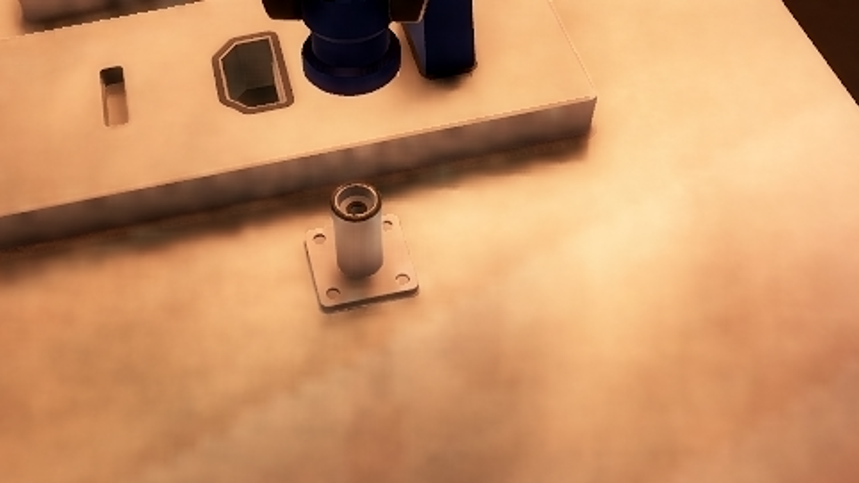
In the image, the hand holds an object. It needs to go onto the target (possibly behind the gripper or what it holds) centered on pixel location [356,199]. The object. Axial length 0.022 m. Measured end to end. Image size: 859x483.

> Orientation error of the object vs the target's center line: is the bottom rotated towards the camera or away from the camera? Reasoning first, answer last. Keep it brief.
Bottom at [351, 66]
10 mm back along its center line: [348, 3]
If it were straight, that would be at [348, 6]
The difference has a component of 3.2 px away from the camera
At about 4.72 px/mm, that's 3.2 / 4.72 = 0.7 mm
Its top leans asin(0.7 / 10) = 4° that way, so its bottom points towards the camera
Final answer: towards
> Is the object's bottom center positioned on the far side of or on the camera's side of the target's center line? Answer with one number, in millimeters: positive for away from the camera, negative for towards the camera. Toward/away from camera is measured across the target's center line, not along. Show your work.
Bottom at [351, 66], target at [356, 199]
Gap along the axis ≈ 20.0 mm
Pushed straight on, it lands at [357, 164]
Its miss has a component of 35.5 px away from the camera
Scale that way ≈ 4.56 px/mm
Offset = 35.5 / 4.56 = 7.8 mm
Final answer: 7.8
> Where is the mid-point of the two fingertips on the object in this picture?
[353, 21]
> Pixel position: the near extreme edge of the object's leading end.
[353, 98]
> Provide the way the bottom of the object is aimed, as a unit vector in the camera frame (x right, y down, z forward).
[0.06, 0.56, 0.83]
